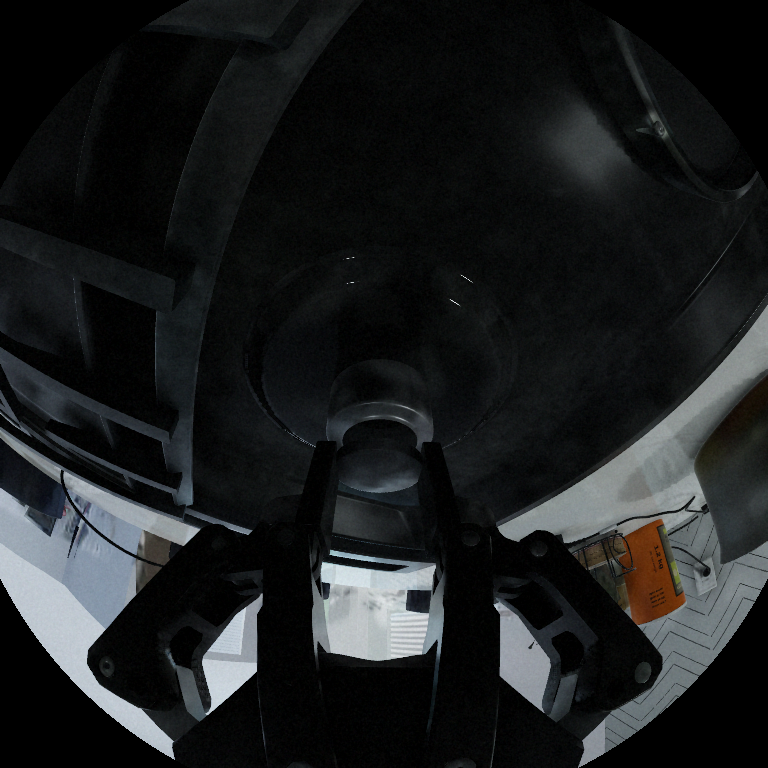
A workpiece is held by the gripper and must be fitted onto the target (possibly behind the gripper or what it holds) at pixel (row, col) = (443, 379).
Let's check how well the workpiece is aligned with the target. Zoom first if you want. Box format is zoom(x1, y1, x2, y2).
zoom(310, 400, 460, 550)
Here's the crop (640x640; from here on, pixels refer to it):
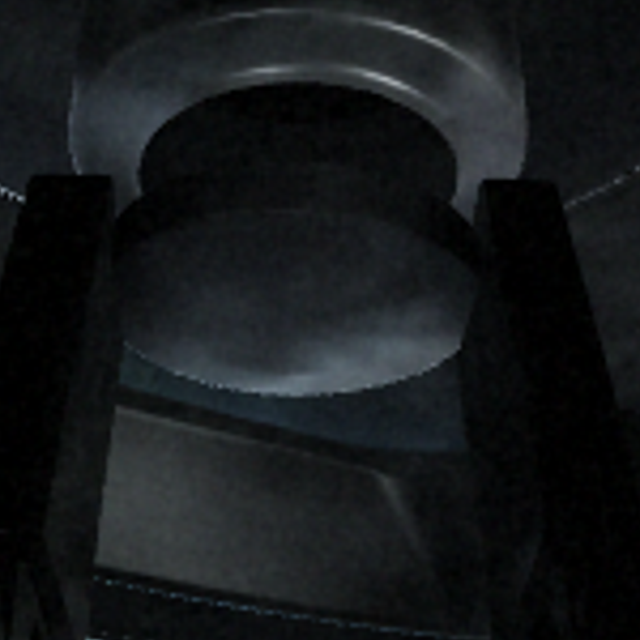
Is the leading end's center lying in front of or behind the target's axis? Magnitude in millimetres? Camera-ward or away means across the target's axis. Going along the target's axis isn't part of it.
in front, 0.3 mm
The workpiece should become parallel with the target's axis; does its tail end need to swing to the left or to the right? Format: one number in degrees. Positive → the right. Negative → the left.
0
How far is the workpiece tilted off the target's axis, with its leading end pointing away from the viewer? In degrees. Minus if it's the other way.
-1
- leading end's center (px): (292, 263)
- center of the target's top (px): (296, 184)
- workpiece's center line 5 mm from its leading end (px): (292, 310)
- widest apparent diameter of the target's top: 339 px
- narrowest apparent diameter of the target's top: 194 px
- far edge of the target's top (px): (295, 271)
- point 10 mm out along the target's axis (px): (296, 273)
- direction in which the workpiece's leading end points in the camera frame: [0.01, -0.70, 0.72]
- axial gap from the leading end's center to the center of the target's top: 9.1 mm
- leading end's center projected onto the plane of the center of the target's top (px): (293, 182)
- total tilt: 1°
